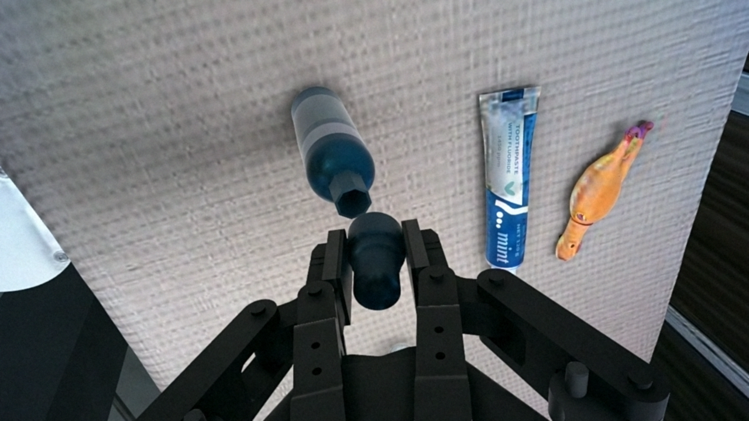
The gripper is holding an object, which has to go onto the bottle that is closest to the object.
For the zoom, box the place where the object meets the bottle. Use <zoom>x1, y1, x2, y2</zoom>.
<zoom>290, 130, 500, 340</zoom>
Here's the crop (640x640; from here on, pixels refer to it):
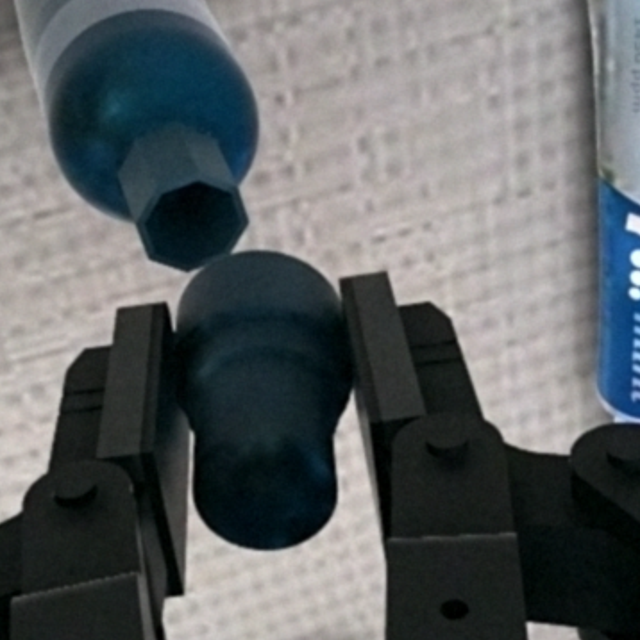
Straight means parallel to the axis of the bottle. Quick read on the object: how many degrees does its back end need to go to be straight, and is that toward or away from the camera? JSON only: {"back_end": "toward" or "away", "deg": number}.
{"back_end": "away", "deg": 9}
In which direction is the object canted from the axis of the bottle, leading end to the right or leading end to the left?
right
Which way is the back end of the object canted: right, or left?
It's canted left.
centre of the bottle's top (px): (192, 223)
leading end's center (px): (260, 320)
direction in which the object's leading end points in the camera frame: [-0.04, -0.46, 0.89]
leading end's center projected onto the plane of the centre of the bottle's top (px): (217, 218)
